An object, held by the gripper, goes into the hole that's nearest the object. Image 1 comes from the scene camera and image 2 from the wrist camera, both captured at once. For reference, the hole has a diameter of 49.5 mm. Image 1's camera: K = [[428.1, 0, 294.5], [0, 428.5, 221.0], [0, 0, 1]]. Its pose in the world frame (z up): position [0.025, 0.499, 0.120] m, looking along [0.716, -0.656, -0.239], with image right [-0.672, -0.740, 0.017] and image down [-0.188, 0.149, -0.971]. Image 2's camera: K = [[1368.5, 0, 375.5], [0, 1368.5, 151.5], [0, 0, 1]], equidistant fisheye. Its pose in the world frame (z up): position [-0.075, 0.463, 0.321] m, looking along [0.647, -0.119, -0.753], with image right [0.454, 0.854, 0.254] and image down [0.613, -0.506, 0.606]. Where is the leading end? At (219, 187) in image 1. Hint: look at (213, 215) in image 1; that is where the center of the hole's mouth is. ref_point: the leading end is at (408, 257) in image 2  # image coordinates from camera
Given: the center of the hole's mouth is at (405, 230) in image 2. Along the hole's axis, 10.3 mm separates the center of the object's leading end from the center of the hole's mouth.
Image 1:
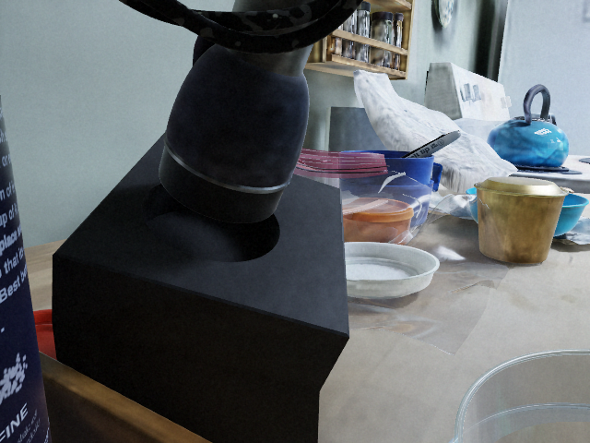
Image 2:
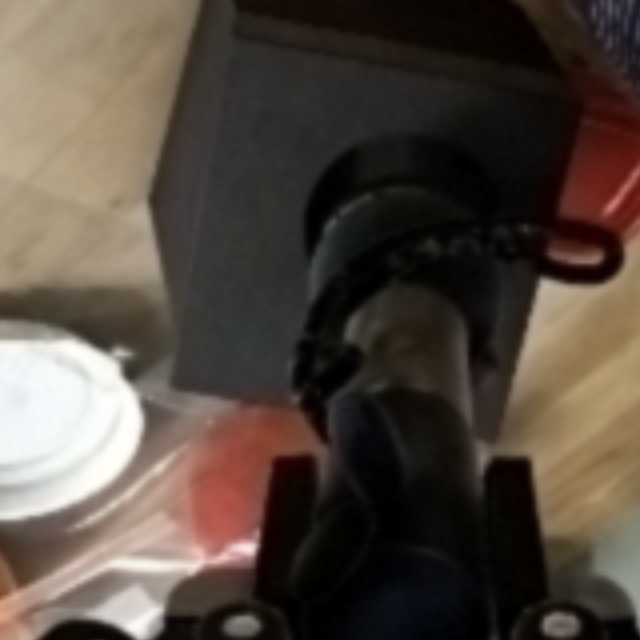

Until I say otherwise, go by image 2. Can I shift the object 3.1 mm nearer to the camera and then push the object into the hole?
No. Tilt the object's rear end 3.6 degrees to the right, pivoting on its leading end. Then make that move, and guide it straight in.
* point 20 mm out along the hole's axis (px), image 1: (225, 167)
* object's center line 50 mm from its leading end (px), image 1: (266, 46)
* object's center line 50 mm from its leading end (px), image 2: (406, 346)
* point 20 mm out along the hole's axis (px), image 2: (410, 260)
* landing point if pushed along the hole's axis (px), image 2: (405, 242)
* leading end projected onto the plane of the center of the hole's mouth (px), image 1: (213, 210)
